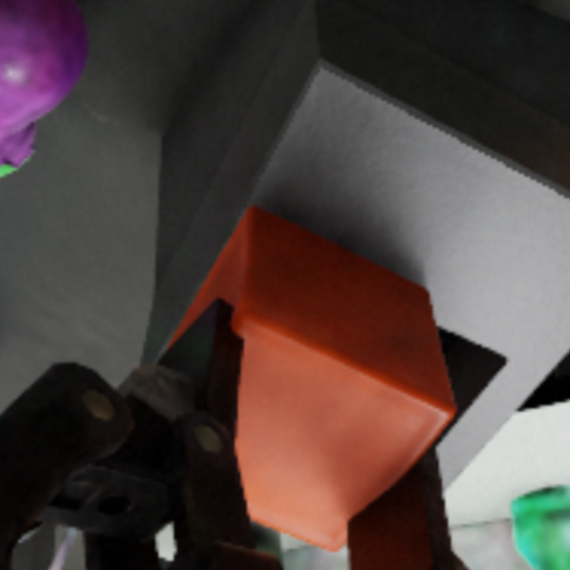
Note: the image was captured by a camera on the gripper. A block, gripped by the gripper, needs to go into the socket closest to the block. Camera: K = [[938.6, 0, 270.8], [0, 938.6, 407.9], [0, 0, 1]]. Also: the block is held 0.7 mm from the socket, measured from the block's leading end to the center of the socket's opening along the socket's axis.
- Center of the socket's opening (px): (376, 389)
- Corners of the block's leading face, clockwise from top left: (250, 198), (431, 288), (330, 422), (164, 350)
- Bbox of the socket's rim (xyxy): [250, 280, 510, 481]
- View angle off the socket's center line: 38.4 deg
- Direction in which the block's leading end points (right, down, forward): [0.02, -0.63, 0.78]
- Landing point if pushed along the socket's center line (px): (294, 318)
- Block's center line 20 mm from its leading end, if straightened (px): (294, 371)
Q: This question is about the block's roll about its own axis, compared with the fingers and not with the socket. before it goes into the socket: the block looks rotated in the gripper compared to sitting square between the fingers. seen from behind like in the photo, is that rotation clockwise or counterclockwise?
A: counterclockwise
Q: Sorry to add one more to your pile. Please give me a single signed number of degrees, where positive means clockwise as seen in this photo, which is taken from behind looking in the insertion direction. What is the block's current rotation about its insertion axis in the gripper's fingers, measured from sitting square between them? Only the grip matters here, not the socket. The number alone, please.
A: -11.5
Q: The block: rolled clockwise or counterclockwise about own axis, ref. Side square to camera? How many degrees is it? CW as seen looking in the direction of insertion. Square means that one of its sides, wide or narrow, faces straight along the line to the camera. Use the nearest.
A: 28.6 deg clockwise
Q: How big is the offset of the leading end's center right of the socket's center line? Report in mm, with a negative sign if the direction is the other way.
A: -18.8
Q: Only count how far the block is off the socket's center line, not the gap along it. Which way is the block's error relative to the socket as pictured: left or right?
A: Left
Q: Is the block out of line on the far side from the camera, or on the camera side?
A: On the camera side, 23.2 mm.
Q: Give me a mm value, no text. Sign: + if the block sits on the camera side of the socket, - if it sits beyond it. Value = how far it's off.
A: 23.2
